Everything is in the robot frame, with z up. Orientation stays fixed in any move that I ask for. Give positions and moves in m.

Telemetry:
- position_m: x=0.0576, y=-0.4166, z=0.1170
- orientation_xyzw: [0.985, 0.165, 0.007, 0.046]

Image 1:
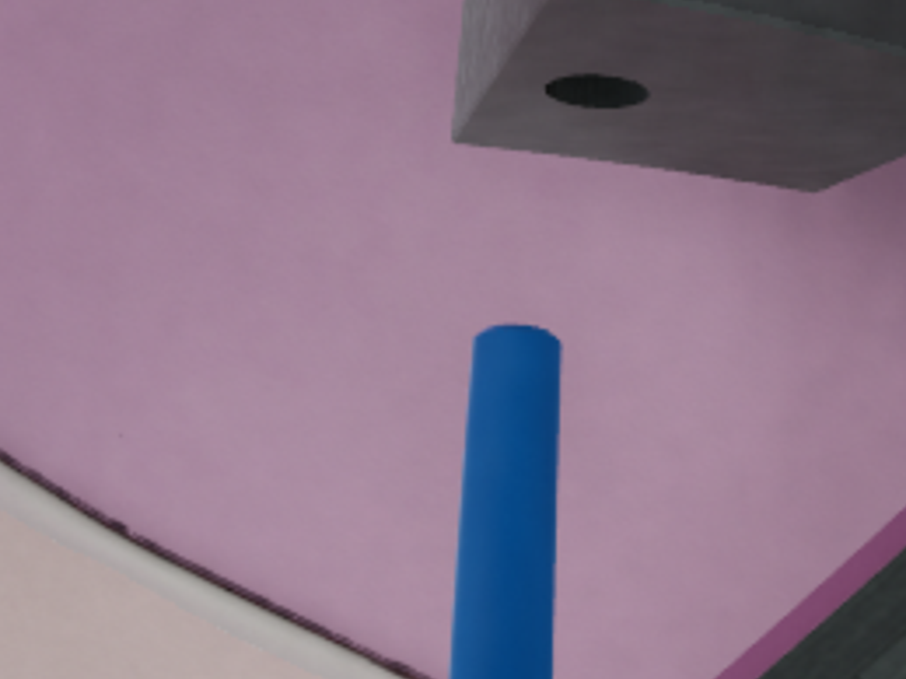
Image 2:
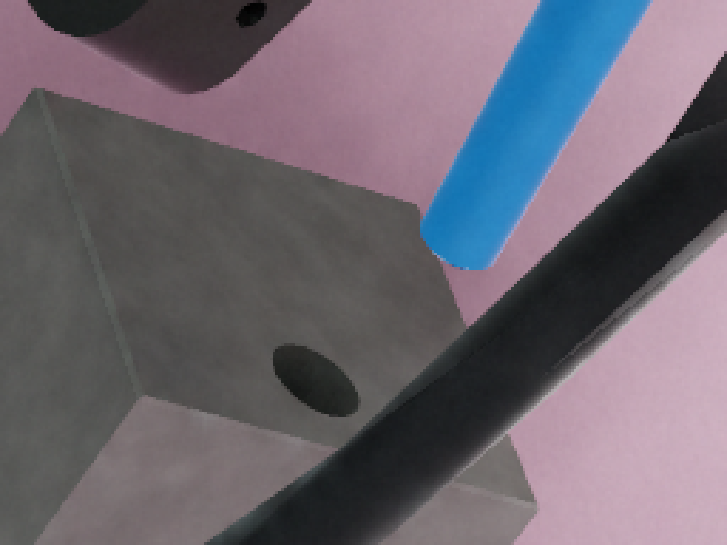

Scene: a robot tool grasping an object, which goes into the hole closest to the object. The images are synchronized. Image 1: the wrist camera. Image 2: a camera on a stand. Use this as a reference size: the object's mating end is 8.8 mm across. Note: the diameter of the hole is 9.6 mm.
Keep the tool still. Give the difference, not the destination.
x=0.0000, y=0.0000, z=0.0000
